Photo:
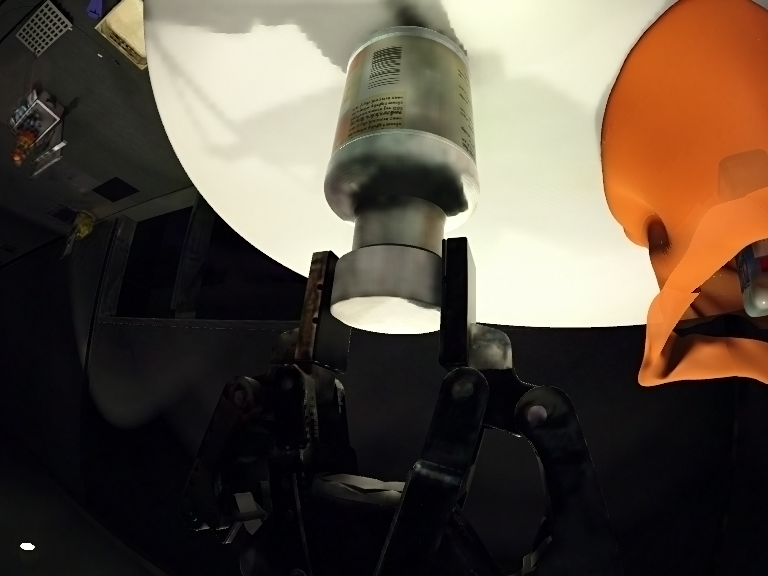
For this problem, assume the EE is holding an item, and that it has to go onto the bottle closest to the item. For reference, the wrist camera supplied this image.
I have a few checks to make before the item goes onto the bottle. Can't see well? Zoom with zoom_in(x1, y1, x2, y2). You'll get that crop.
zoom_in(330, 190, 490, 350)
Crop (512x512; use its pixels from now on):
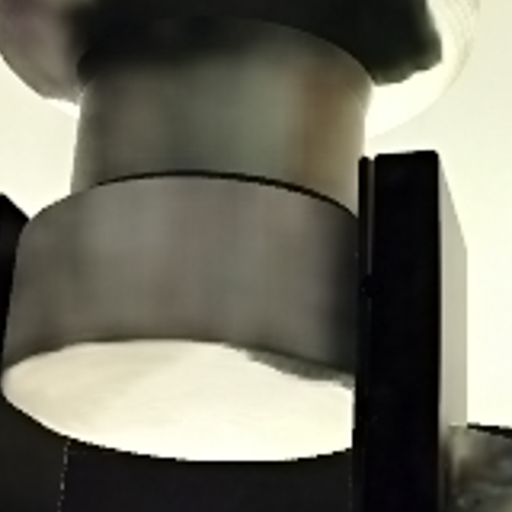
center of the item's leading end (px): (207, 268)
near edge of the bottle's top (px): (218, 171)
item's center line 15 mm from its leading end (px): (197, 407)
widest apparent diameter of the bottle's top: 294 px
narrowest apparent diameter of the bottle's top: 99 px
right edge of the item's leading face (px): (395, 282)
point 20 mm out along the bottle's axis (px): (200, 416)
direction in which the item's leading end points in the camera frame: [0.08, -0.93, 0.37]
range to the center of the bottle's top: 12.0 cm
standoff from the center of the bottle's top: 5 mm
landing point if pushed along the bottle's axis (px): (210, 227)
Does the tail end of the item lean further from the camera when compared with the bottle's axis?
no
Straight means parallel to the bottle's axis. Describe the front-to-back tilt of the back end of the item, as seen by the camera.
Leaning toward the camera
